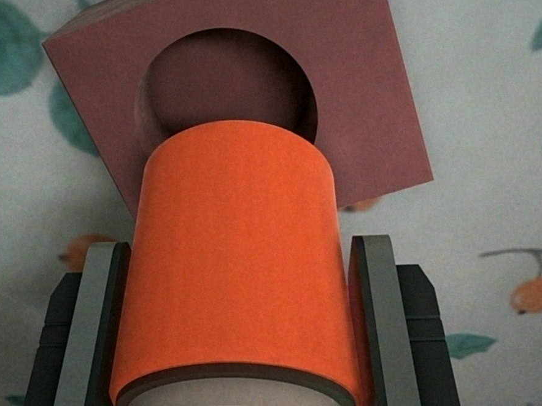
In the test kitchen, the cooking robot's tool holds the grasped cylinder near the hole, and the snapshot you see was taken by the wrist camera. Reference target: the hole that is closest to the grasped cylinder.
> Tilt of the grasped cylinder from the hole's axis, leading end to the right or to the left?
left
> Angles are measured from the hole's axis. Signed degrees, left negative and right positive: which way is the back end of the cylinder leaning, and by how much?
+2°
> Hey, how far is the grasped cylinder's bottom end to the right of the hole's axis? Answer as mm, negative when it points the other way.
4.4
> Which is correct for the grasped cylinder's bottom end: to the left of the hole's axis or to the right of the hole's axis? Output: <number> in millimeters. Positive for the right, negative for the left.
4.4
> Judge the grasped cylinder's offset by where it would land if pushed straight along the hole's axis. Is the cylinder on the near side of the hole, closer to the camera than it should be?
No
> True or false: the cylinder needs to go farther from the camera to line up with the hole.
False
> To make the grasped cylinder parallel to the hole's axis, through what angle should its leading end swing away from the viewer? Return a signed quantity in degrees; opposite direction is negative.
24
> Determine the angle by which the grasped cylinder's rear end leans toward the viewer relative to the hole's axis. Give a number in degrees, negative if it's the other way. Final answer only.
-24
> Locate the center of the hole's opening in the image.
[226, 121]
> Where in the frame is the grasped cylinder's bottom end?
[239, 183]
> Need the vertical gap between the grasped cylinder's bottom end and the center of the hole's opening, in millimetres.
13.1 mm
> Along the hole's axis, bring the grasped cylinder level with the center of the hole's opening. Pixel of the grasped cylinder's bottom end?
[240, 159]
